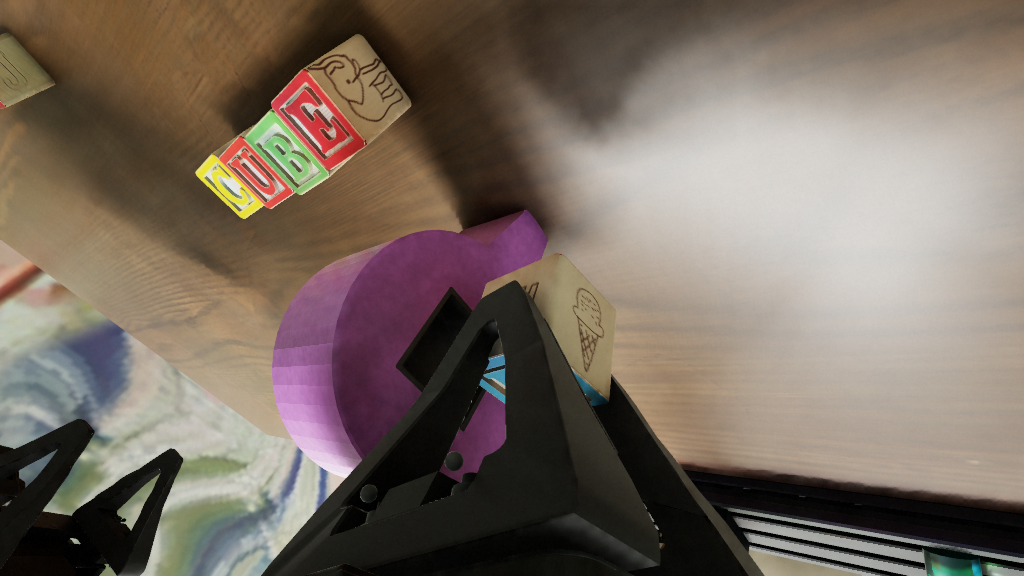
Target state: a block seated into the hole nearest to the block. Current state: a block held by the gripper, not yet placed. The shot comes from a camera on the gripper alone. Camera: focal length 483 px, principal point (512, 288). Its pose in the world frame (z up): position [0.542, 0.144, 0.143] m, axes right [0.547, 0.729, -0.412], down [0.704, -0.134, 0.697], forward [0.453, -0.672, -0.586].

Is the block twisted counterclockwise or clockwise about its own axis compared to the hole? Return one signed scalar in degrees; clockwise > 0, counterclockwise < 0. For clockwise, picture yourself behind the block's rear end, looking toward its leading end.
-8
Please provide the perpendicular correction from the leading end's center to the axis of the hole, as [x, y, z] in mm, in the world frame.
[2.0, 0.0, 0.0]
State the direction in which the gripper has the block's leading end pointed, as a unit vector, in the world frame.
[0.08, -0.98, 0.16]
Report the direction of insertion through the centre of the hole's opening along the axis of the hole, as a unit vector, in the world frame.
[0.00, -1.00, 0.00]
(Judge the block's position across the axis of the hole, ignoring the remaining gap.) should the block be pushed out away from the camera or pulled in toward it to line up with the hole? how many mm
pushed out away from the camera, 1.5 mm
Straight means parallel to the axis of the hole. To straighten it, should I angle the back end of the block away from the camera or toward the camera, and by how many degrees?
Toward the camera, 3 degrees
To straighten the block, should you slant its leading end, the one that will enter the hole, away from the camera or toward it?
away
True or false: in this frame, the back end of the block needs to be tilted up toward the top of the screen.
False
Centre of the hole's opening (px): (457, 358)
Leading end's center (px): (503, 350)
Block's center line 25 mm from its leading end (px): (572, 330)
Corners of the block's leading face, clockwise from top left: (483, 284), (542, 336), (525, 419), (455, 368)
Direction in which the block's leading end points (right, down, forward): [-0.74, 0.30, 0.60]
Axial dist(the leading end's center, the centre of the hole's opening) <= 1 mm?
No
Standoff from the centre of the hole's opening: 23.2 mm
